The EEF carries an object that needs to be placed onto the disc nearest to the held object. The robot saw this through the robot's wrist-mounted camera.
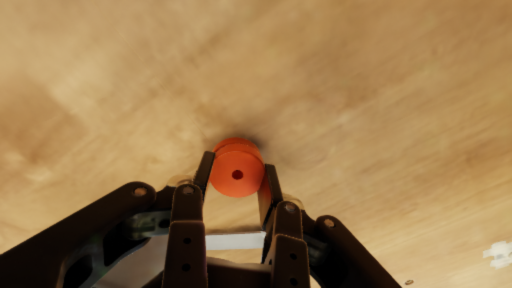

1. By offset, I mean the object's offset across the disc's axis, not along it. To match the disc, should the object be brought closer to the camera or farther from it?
Farther
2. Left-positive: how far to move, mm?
1.6 mm
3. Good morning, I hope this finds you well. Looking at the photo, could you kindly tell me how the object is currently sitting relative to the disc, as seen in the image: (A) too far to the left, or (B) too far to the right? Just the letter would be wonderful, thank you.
B
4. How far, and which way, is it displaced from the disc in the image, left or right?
1.6 mm right
